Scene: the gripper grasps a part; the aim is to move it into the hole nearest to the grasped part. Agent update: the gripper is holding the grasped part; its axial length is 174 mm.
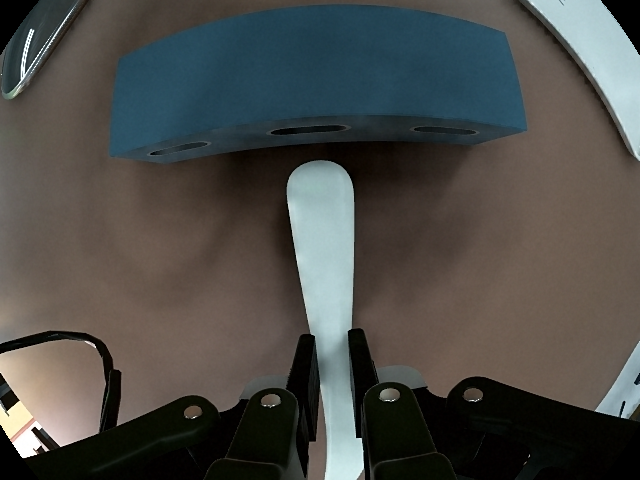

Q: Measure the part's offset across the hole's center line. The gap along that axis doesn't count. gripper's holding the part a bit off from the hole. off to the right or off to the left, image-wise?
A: to the right

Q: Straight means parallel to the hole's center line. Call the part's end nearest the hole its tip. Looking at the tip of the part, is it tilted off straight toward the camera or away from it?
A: Away

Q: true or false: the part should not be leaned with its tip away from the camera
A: true

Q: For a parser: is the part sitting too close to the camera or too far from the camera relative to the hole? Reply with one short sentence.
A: It is too far from the camera.

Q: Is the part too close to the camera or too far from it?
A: Too far

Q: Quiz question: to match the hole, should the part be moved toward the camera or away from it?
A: Toward it
